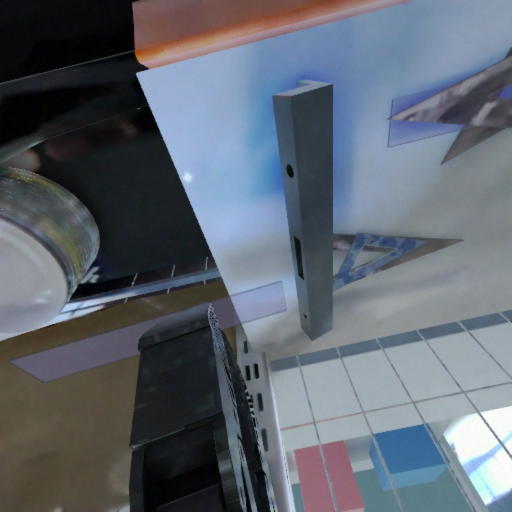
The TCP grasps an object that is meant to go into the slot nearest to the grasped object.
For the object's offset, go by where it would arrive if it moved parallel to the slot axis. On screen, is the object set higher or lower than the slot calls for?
lower

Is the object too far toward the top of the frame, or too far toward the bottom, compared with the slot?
Too far toward the bottom

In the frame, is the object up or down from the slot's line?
It's down from the line in the frame.

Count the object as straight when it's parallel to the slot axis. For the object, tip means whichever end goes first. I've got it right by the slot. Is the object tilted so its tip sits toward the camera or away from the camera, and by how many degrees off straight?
Tip toward the camera, 10°

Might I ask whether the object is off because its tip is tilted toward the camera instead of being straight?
Yes

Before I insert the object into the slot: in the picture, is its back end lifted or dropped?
Lifted

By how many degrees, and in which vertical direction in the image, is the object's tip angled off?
10° down
